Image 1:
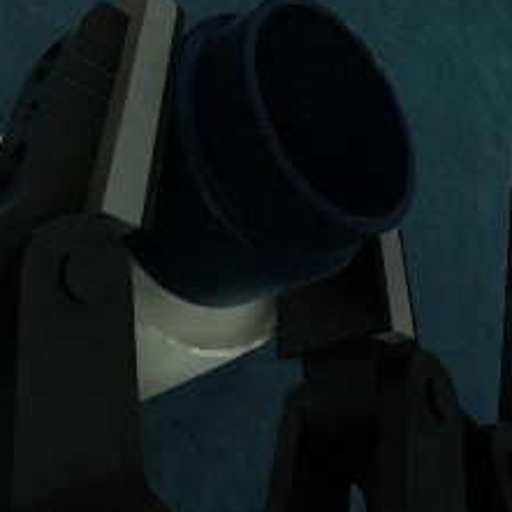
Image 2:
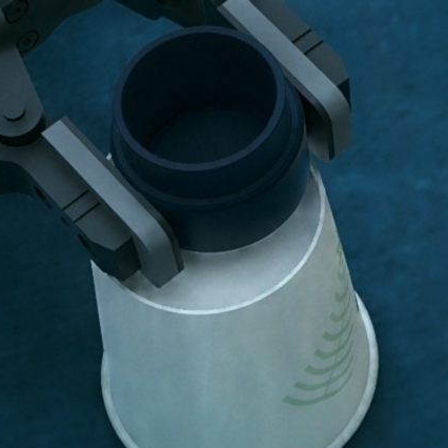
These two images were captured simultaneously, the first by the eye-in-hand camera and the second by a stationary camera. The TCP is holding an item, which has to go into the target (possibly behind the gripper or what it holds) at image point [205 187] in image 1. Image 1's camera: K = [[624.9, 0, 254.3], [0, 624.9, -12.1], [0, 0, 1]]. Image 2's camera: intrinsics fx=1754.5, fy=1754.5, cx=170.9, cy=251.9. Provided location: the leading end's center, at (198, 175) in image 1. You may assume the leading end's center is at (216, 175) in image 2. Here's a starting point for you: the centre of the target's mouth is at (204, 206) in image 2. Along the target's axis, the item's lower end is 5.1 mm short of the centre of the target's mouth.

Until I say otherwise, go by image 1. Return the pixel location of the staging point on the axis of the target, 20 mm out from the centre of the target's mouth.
(284, 145)

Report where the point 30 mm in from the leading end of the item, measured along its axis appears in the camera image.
(332, 105)

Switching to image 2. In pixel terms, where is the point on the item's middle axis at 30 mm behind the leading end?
(199, 99)

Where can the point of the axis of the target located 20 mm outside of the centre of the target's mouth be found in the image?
(194, 159)

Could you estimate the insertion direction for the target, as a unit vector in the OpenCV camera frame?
[0.12, 0.48, 0.87]

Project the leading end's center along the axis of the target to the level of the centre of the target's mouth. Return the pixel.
(218, 186)

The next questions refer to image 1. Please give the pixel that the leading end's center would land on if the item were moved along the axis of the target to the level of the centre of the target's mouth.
(180, 185)

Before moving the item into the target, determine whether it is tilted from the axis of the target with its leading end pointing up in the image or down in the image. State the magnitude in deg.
up, 1 deg

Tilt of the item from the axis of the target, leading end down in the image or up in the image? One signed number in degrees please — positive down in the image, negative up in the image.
-1

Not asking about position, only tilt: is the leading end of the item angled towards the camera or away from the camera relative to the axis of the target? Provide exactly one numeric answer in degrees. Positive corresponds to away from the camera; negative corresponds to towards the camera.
0

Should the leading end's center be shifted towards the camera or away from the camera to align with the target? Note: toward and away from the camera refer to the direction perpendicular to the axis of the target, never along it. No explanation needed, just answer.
away

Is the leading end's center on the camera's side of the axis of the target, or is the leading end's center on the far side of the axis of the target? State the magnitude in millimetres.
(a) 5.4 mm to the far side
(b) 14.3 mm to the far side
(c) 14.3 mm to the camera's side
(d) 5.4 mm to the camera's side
d

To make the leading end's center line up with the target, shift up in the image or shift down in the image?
down

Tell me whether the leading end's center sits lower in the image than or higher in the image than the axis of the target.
higher

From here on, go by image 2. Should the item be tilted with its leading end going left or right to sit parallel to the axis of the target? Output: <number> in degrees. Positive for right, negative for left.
-1
